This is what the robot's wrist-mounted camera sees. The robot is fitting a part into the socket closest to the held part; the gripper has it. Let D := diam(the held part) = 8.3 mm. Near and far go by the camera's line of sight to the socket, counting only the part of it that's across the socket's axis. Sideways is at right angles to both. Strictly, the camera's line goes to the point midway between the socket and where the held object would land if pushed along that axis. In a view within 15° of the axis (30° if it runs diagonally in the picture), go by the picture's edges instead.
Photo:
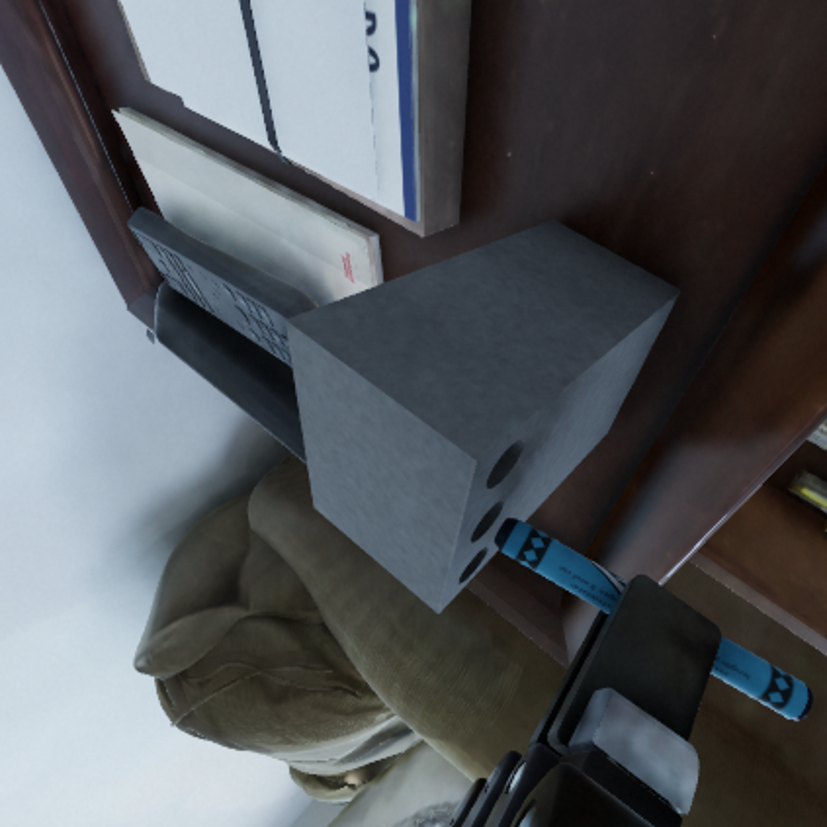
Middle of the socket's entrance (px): (487, 521)
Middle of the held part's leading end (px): (498, 528)
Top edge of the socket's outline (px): (503, 500)
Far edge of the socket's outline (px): (492, 524)
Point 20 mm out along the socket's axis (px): (559, 577)
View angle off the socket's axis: 77°
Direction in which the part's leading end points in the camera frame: [-0.87, -0.49, 0.06]
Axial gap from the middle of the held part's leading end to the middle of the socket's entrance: 3 mm
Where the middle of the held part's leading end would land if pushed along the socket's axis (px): (490, 522)
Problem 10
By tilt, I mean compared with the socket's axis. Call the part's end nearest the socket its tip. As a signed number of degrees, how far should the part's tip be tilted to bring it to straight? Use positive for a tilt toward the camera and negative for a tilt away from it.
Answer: -9°
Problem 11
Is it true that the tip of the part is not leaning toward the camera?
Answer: No
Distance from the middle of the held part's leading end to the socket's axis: 2 mm
